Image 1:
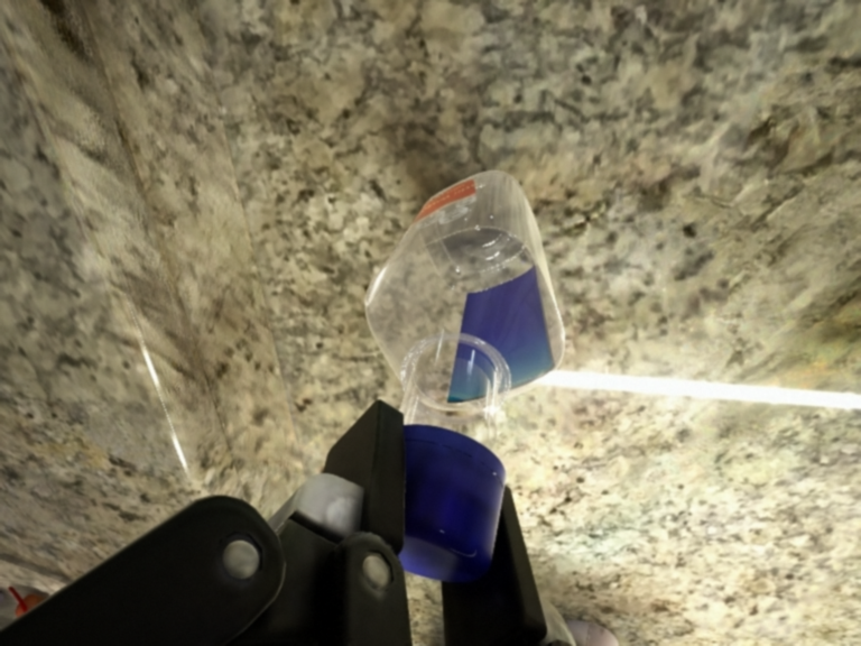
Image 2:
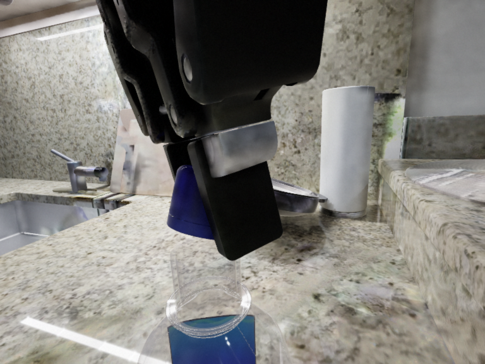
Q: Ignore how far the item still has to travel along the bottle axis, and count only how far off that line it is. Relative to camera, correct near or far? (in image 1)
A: Near
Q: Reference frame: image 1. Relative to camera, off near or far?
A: Far
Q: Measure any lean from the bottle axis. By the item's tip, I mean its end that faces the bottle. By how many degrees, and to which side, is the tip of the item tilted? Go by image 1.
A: 5° to the right
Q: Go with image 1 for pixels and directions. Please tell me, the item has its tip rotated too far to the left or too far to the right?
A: Too far to the right.
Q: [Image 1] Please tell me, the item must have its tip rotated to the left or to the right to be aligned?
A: To the left.
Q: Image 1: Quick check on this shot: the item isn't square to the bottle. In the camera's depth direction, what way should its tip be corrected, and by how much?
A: Away from the camera, 17°
